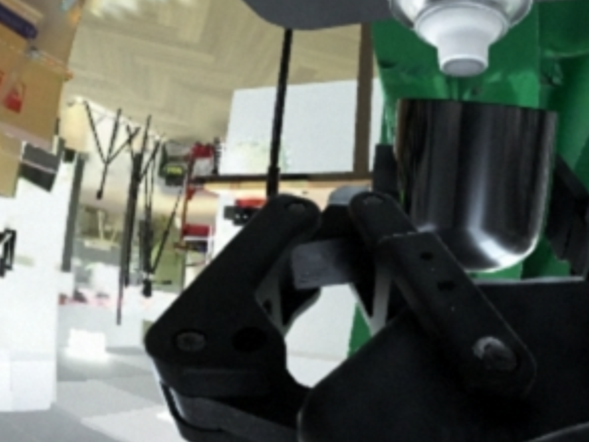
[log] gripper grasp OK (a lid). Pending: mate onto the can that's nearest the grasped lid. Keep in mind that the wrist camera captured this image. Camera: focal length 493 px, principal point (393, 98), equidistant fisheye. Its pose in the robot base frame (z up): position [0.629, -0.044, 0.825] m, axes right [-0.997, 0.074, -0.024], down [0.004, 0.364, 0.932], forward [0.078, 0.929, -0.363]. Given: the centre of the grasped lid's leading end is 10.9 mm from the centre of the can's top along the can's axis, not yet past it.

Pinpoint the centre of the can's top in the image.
(463, 68)

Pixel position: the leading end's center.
(478, 106)

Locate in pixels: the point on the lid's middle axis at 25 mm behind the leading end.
(471, 182)

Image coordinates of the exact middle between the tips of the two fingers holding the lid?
(464, 169)

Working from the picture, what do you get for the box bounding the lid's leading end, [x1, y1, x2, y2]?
[397, 97, 559, 114]

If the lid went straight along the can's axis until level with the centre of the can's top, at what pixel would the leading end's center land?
(477, 76)

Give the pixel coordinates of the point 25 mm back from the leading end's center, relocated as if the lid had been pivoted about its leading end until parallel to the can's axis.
(480, 181)

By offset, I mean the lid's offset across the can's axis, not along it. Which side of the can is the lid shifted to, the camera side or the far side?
The far side, 6.9 mm.

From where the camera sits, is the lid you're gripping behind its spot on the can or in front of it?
Behind

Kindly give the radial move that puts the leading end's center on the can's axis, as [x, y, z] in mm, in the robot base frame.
[5.0, -6.5, 0.0]

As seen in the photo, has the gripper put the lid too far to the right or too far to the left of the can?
It has put it too far to the right.

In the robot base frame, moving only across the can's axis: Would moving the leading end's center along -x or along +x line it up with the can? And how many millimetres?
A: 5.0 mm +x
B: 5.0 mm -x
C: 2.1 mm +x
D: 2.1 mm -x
A

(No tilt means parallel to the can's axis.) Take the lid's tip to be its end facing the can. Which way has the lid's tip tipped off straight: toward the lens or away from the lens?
Toward the lens, by 17°.

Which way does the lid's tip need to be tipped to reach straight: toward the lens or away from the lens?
Away from the lens, by 17°.

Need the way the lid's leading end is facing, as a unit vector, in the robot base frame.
[-0.10, -0.30, -0.95]

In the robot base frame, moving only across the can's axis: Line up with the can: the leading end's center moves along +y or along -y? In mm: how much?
6.5 mm -y

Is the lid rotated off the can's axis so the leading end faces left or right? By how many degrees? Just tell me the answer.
7° right

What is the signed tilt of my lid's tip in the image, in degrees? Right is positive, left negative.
7°

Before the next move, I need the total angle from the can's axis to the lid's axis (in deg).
19
